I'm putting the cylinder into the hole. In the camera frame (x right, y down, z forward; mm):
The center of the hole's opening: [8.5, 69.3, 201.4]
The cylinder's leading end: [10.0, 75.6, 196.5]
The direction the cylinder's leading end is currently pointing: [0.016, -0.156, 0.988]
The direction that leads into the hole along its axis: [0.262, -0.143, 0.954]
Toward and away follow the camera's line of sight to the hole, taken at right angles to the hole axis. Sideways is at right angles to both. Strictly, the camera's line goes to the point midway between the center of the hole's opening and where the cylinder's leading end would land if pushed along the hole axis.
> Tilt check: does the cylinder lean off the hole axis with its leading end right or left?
Left
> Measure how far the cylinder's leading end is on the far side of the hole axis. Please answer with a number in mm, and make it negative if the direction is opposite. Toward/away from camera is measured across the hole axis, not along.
4.0
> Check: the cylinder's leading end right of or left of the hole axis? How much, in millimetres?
Right, 4.7 mm
